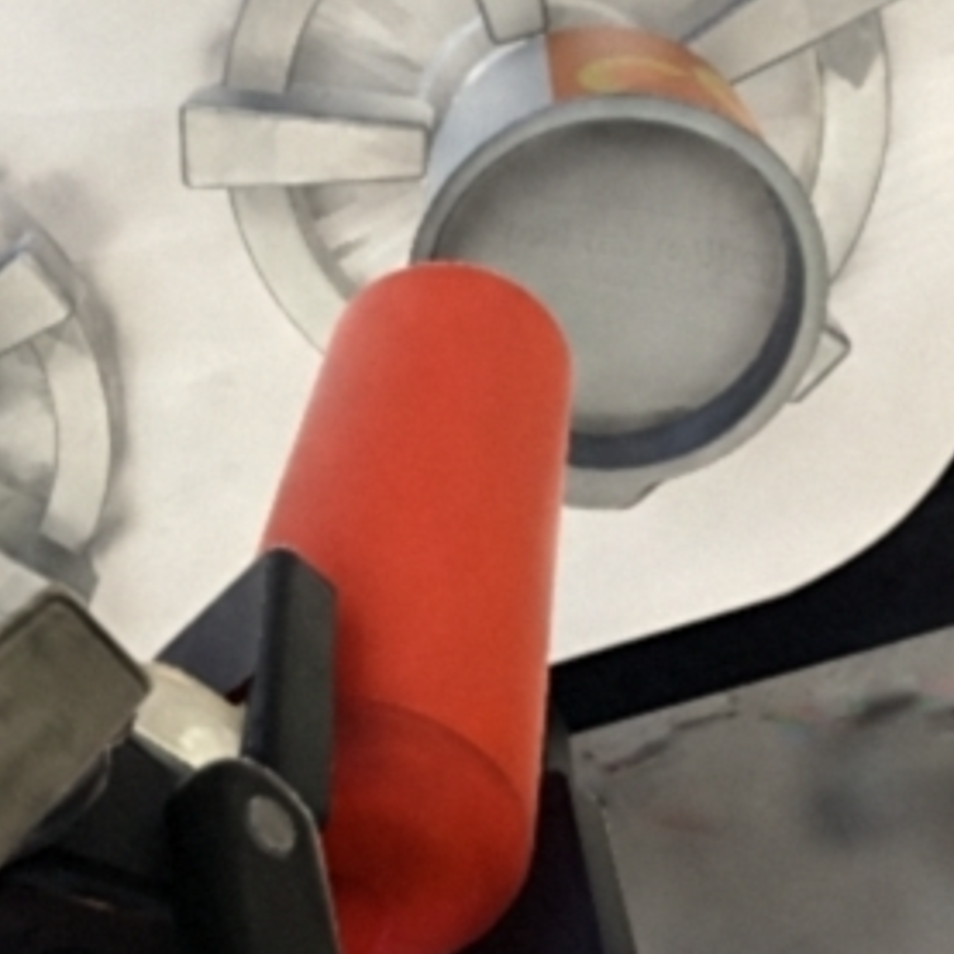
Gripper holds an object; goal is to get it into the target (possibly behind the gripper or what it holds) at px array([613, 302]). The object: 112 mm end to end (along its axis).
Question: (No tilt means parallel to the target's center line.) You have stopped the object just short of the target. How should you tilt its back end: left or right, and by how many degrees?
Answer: Right, 7°
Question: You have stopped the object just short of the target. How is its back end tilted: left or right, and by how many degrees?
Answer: Left, 7°
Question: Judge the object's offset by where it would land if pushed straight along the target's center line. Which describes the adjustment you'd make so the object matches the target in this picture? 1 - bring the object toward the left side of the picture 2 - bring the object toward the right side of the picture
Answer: 2
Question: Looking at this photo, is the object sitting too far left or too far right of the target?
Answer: It's sitting too far left.
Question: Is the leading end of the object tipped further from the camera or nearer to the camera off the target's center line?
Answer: nearer
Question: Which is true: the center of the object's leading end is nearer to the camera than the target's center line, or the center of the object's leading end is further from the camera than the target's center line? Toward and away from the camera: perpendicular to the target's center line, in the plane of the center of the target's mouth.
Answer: nearer
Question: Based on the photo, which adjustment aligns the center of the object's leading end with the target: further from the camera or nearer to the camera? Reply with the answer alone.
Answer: further
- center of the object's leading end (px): [449, 365]
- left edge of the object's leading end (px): [331, 370]
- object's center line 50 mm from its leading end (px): [399, 600]
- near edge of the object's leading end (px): [432, 257]
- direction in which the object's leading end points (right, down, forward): [0.18, -0.56, 0.81]
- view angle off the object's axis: 33°
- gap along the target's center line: 31 mm
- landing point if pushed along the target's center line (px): [451, 284]
